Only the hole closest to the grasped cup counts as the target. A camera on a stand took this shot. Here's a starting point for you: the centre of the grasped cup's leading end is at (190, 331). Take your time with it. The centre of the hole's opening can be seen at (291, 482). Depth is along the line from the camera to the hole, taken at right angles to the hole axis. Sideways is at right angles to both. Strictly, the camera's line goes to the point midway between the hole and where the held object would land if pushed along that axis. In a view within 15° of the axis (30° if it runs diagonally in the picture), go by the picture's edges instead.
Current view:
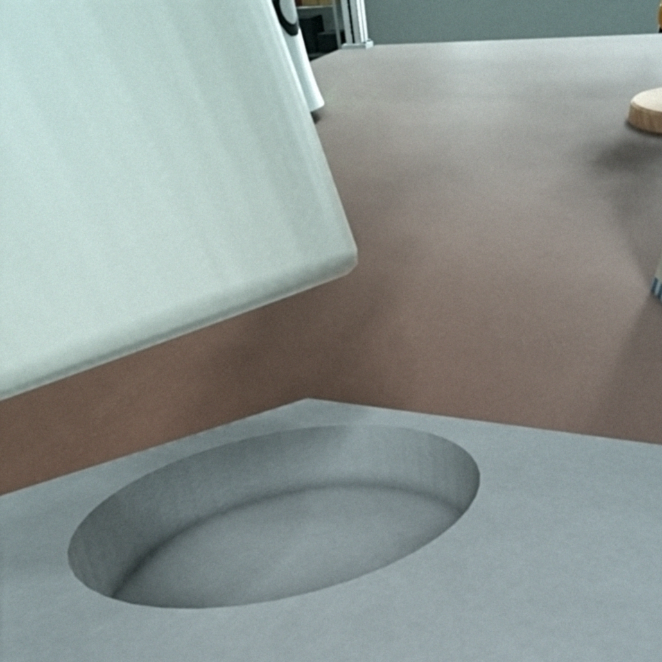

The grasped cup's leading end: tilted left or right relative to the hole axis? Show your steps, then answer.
Leading end at (190, 331)
50 mm back along its center line: (64, 73)
If it were straight, that would be at (133, 61)
The difference has a component of 74.7 px left
At about 6.19 px/mm, that's 74.7 / 6.19 = 12.1 mm
Its tail end leans asin(12.1 / 50) = 14° that way, so its leading end points right
Final answer: Right

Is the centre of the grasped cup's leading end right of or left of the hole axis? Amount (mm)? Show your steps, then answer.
Leading end at (190, 331), hole at (291, 482)
Gap along the axis ≈ 32.9 mm
Pushed straight in, it lands at (220, 473)
Its miss has a component of 67.8 px left
Scale that way ≈ 4.74 px/mm
Offset = 67.8 / 4.74 = 14.3 mm
Final answer: Left, 14.3 mm

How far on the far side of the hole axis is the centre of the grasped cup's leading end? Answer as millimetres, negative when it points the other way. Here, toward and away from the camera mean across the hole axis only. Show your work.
Leading end at (190, 331), hole at (291, 482)
Gap along the axis ≈ 32.9 mm
Pushed straight in, it lands at (220, 473)
Its miss has a component of 24.0 px away from the camera
Scale that way ≈ 1.6 px/mm
Offset = 24.0 / 1.6 = 15.0 mm
Final answer: 15.0
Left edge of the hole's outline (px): (74, 531)
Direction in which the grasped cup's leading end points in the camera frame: [0.33, 0.90, 0.29]
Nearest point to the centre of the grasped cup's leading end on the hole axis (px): (265, 328)
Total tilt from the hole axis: 14 degrees
